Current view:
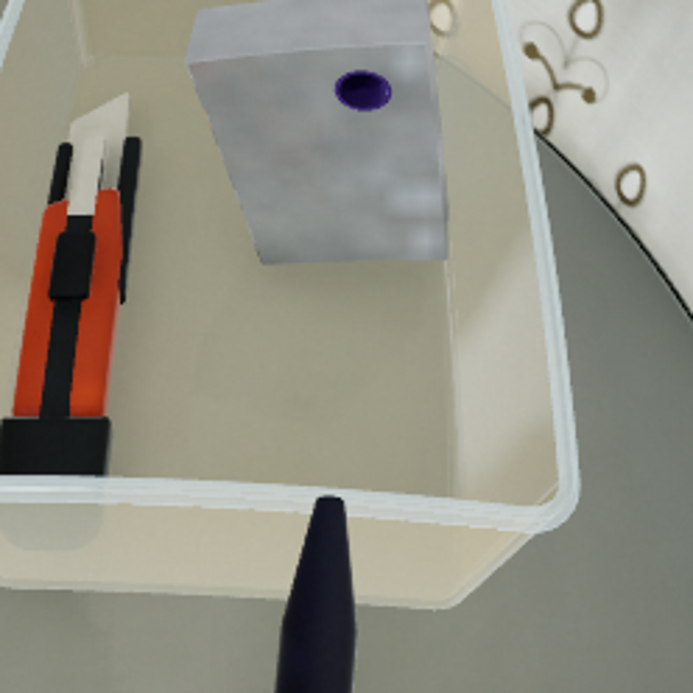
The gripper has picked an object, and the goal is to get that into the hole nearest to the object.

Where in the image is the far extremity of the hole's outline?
(361, 108)
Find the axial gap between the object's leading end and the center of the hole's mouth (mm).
87.4
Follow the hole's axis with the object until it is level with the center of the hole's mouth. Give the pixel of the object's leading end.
(363, 75)
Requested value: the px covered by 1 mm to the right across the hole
5.5
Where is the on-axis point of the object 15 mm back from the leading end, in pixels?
(321, 601)
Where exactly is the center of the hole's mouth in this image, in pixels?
(363, 91)
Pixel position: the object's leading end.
(330, 494)
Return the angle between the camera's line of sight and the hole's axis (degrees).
40
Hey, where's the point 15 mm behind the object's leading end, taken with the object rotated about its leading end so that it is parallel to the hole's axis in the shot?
(321, 600)
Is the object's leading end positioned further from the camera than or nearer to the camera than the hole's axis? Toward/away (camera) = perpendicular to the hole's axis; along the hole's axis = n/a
Nearer
